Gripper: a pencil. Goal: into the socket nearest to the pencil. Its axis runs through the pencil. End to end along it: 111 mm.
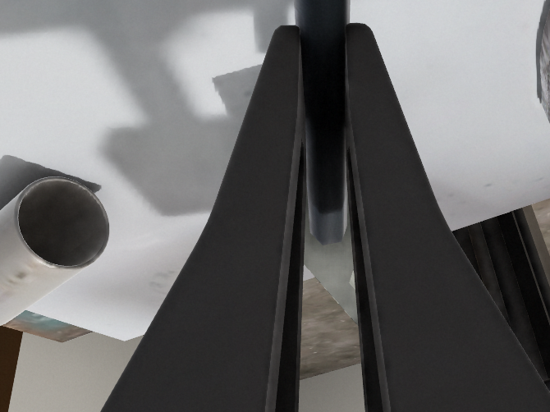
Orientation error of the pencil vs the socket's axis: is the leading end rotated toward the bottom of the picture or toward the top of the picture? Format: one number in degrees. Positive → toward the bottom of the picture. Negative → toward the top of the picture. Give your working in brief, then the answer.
Leading end at (328,229)
50 mm back along its center line: (323,47)
If it were straight, that would be at (327,274)
The difference has a component of 227.1 px toward the top of the picture
At about 7.6 px/mm, that's 227.1 / 7.6 = 29.9 mm
Its rear end leans asin(29.9 / 50) = 37° that way, so its leading end points toward the bottom of the picture
Final answer: 37
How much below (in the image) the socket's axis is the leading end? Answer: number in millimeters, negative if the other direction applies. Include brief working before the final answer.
Leading end at (328,229), socket at (369,278)
Gap along the axis ≈ 8.8 mm
Pushed straight in, it lands at (328,225)
Its miss has a component of 52.9 px toward the top of the picture
Scale that way ≈ 4.74 px/mm
Offset = 52.9 / 4.74 = 11.2 mm
Final answer: -11.2
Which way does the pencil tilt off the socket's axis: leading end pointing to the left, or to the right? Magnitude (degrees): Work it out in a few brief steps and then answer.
Leading end at (328,229)
50 mm back along its center line: (323,47)
If it were straight, that would be at (327,274)
The difference has a component of 4.8 px to the left
At about 7.58 px/mm, that's 4.8 / 7.58 = 0.6 mm
Its rear end leans asin(0.6 / 50) = 1° that way, so its leading end points to the right
Final answer: 1° right
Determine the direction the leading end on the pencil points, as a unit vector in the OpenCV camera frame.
[0.02, 0.67, 0.74]
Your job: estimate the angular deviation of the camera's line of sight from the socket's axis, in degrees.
11
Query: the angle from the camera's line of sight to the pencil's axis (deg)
31
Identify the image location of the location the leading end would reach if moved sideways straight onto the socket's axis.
(371,286)
